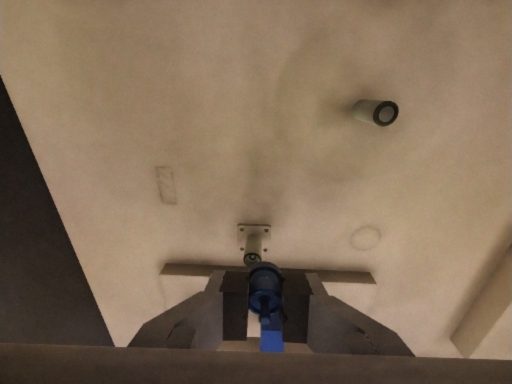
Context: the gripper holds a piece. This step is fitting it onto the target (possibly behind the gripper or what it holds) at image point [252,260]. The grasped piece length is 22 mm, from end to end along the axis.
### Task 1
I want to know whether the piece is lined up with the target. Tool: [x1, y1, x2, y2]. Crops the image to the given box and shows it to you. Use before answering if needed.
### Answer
[200, 240, 320, 360]
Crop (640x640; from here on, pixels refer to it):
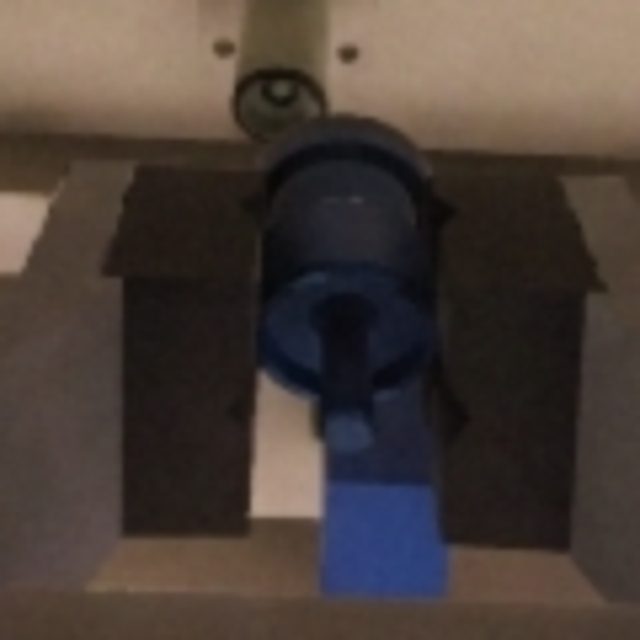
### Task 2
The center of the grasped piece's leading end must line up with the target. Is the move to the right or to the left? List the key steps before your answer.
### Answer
Leading end at [341, 182], target at [279, 109]
Gap along the axis ≈ 6.5 mm
Pushed straight on, it lands at [341, 124]
Its miss has a component of 63.0 px to the right
Scale that way ≈ 11.67 px/mm
Offset = 63.0 / 11.67 = 5.4 mm
So: left
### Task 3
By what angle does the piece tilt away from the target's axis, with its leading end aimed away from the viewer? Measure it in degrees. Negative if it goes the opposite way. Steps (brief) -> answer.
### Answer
If it were straight, the piece would be seen about 46° from end-on
It's seen about 42° from end-on
Its back end leans 46 - 42 = 4° toward the viewer, so its leading end points away from the viewer
So: 4
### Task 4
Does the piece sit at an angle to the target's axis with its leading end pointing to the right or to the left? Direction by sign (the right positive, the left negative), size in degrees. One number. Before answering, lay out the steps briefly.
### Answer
Leading end at [341, 182]
20 mm back along its center line: [346, 404]
If it were straight, that would be at [340, 419]
The difference has a component of 5.0 px to the right
At about 15.47 px/mm, that's 5.0 / 15.47 = 0.3 mm
Its back end leans asin(0.3 / 20) = 1° that way, so its leading end points to the left
So: -1
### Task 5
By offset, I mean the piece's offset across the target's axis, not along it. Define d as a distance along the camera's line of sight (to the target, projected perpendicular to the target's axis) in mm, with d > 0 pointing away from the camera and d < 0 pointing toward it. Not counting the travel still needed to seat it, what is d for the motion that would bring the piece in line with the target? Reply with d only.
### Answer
-1.3
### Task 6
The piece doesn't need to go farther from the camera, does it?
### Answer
No, it doesn't.
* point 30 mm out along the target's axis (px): [254, 454]
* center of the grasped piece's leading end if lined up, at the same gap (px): [275, 167]
